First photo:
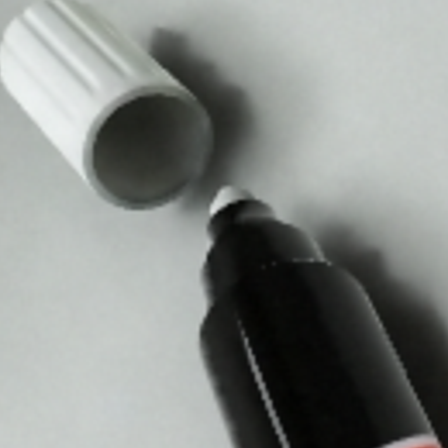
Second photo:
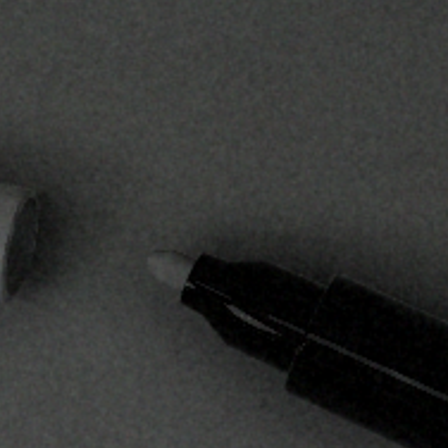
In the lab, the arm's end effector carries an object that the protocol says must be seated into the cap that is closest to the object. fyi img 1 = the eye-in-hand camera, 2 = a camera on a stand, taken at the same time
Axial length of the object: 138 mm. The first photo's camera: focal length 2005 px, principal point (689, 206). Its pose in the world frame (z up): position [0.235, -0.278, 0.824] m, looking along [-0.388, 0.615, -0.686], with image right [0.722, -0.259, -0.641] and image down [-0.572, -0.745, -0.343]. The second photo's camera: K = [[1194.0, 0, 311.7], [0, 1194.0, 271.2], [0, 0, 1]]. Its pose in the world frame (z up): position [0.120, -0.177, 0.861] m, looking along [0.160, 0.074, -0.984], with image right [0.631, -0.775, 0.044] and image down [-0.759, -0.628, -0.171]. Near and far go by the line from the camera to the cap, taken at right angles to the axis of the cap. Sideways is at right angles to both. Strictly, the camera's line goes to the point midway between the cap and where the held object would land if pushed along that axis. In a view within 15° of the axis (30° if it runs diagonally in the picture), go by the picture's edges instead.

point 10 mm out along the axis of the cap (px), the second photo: (106, 264)
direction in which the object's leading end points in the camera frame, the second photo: [-0.91, -0.41, 0.08]
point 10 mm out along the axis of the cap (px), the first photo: (188, 189)
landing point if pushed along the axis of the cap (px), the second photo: (28, 231)
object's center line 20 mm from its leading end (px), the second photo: (301, 327)
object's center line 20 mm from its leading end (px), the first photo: (281, 321)
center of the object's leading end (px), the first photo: (227, 192)
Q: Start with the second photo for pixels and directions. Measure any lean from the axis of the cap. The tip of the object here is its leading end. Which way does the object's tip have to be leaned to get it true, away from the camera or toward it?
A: Toward
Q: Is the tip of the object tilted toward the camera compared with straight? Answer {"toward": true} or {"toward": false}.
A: {"toward": false}
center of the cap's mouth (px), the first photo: (149, 149)
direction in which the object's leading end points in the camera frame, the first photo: [-0.40, -0.56, 0.72]
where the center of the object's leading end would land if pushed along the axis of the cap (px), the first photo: (170, 136)
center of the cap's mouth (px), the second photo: (21, 246)
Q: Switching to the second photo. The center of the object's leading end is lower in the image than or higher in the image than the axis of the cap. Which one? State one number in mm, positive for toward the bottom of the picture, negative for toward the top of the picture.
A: -1.8
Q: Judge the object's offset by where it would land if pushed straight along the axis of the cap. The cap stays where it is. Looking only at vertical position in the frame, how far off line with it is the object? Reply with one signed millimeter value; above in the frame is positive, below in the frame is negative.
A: +1.8 mm
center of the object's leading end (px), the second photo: (146, 257)
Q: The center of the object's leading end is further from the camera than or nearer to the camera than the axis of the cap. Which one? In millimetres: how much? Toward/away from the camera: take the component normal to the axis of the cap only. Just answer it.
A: 1.6 mm further
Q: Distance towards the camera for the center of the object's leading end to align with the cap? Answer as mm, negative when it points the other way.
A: 1.6
